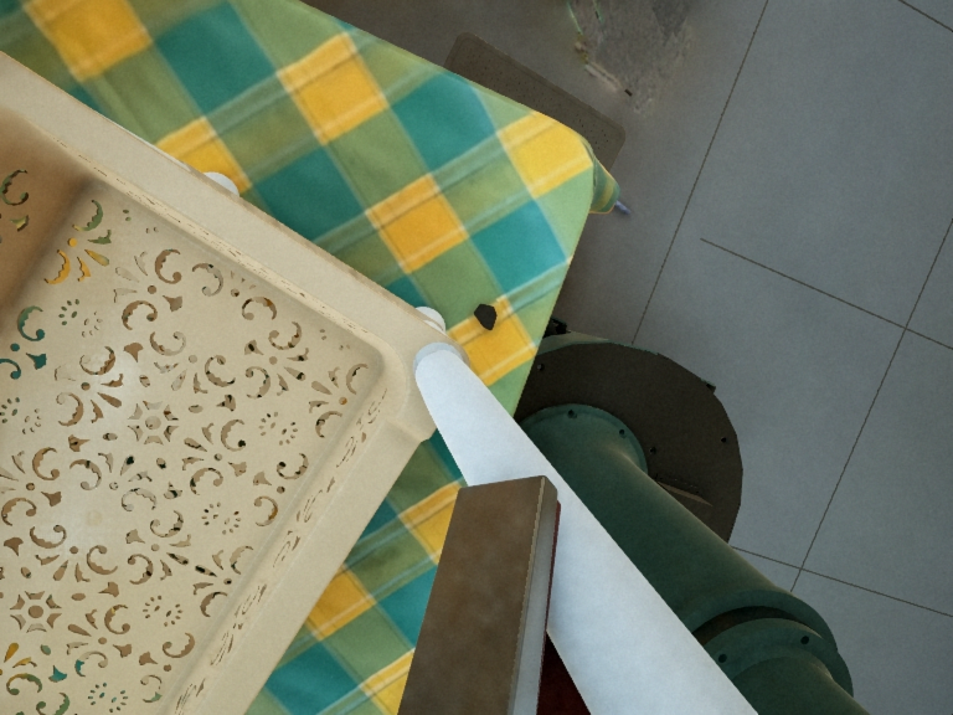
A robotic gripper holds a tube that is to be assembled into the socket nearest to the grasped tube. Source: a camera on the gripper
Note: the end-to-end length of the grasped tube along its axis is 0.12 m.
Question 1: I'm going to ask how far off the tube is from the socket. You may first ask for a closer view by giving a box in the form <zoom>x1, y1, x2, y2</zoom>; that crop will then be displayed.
<zoom>390, 290, 580, 480</zoom>
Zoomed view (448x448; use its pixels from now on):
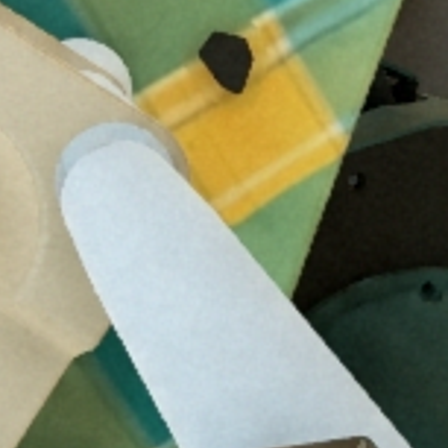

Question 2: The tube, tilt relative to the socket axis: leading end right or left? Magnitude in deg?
left, 13 degrees

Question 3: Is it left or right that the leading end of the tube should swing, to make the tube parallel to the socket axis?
right

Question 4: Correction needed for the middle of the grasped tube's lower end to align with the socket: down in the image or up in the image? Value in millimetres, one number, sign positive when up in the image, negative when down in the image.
+0.6

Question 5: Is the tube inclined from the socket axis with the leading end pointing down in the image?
no

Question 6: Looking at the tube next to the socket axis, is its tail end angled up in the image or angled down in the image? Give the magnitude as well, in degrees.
down, 17 degrees
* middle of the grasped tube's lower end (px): [116, 193]
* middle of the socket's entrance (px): [115, 182]
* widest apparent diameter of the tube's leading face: 117 px
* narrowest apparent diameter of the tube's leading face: 100 px
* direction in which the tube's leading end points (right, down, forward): [-0.35, -0.40, 0.85]
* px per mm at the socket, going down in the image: 7.3

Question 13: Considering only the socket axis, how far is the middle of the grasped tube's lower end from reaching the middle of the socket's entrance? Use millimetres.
Hard to tell from nearly end-on: probably 0 to 8 mm. A look from the side would settle it.
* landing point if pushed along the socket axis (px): [113, 187]
